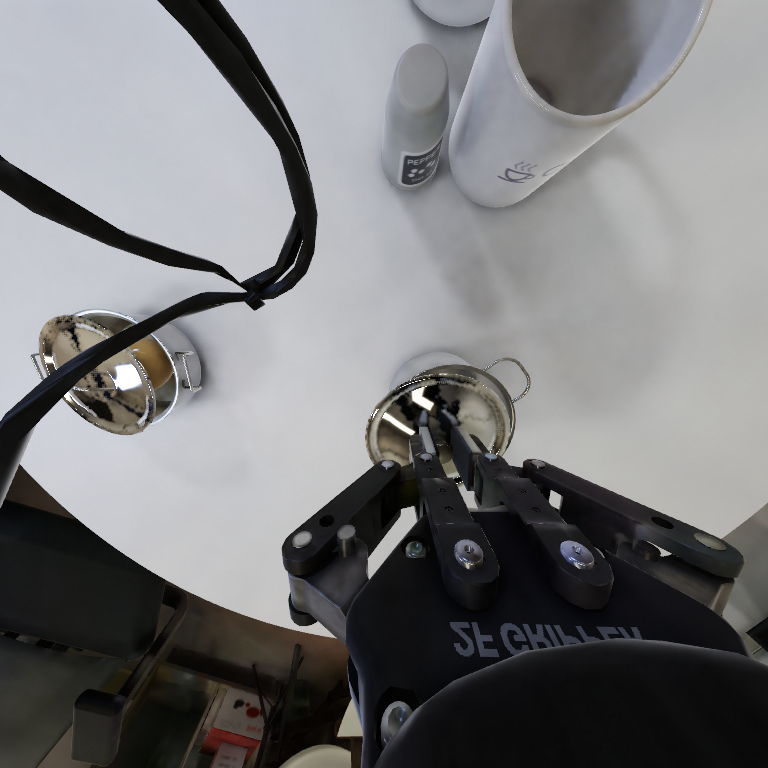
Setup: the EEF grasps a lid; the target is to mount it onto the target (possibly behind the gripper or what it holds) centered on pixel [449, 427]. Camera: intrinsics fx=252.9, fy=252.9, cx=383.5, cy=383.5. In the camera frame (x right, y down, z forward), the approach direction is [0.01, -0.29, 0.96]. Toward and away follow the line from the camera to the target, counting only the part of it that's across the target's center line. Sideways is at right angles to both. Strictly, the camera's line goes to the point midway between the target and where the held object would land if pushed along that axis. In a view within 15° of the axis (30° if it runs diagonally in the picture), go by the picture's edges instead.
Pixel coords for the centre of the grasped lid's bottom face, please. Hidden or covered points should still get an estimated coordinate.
x=435, y=437
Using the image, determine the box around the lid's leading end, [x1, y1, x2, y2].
[374, 381, 498, 482]
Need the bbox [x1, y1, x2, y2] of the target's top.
[385, 364, 515, 482]
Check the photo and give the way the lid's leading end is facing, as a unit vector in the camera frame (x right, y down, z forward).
[0.00, -0.42, 0.91]
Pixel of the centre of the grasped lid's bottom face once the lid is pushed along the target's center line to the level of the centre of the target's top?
x=433, y=430
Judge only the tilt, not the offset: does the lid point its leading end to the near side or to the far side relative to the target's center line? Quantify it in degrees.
Near side, 7.8°
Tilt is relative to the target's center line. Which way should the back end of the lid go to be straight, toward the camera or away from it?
Toward the camera, by 7.8°.
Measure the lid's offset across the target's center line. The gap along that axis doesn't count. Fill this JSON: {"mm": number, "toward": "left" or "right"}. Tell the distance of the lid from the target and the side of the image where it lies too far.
{"mm": 11.6, "toward": "left"}
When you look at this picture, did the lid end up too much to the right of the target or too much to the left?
left
